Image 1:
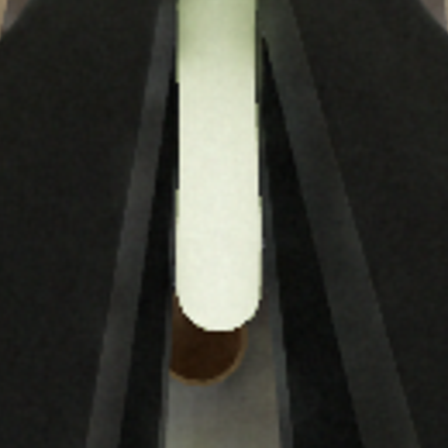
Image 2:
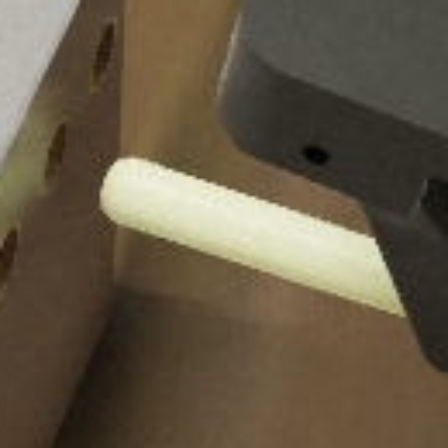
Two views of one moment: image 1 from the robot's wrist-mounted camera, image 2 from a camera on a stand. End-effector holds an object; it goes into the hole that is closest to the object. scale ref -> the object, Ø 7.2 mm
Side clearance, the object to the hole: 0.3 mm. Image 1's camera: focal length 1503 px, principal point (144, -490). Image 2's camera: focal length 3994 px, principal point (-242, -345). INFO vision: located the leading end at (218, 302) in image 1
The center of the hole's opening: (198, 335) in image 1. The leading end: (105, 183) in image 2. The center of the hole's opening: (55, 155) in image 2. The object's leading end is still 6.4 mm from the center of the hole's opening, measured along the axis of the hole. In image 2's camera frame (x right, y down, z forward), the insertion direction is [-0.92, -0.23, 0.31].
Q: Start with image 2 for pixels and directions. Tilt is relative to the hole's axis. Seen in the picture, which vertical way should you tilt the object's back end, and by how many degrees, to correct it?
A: Up, 2°
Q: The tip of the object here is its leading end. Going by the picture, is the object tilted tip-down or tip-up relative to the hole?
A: tip-up
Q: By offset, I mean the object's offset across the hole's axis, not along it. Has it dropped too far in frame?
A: Yes
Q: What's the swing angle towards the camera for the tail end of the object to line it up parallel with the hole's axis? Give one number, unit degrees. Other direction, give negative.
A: +3
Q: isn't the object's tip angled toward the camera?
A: yes
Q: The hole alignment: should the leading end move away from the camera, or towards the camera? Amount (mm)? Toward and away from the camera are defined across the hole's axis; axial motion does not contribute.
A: away, 1.2 mm
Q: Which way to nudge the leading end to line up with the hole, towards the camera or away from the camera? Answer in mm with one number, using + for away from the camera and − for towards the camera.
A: +1.2
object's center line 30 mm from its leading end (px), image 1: (216, 87)
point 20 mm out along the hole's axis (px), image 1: (195, 220)
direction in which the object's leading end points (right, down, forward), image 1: [0.03, 0.84, 0.54]
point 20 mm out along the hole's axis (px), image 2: (229, 205)
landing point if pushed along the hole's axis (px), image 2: (49, 167)
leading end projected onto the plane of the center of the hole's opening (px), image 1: (219, 337)
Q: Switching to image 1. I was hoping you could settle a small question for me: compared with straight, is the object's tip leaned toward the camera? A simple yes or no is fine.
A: Yes
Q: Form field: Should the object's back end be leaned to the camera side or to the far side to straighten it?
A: The back end should be leaned 4° to the camera side.
